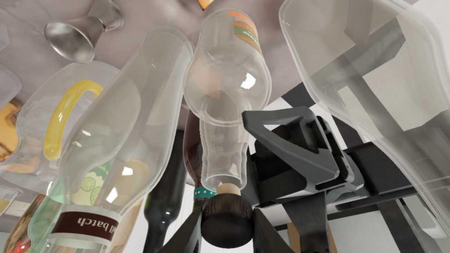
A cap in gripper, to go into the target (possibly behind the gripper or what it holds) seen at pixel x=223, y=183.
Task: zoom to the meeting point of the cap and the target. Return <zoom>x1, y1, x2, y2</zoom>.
<zoom>180, 153, 280, 253</zoom>
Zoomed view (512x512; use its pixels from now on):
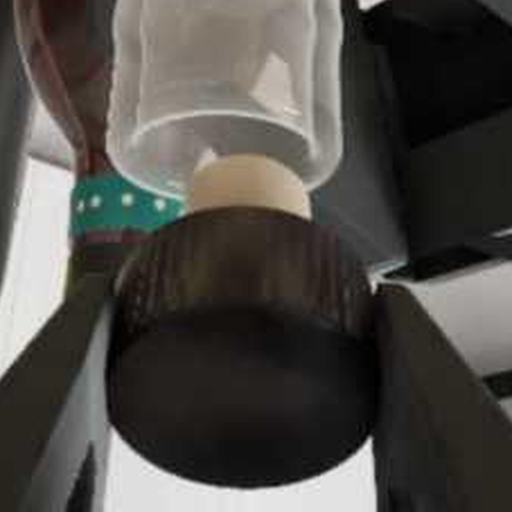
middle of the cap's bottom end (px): (246, 198)
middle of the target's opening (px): (223, 157)
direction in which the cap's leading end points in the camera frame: [0.03, -0.42, 0.91]
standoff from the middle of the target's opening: 5.2 mm
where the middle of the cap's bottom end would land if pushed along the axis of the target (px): (246, 158)
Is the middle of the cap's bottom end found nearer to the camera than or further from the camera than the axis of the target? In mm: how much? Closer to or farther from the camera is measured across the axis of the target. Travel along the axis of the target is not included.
nearer, 0.1 mm
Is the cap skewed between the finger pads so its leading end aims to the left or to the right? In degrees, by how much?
0 degrees
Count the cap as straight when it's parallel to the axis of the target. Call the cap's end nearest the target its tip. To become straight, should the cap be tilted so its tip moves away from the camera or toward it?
It should be tilted so its tip moves toward the camera.
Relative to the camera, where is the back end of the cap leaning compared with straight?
Toward the camera
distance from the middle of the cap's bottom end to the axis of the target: 3.0 mm
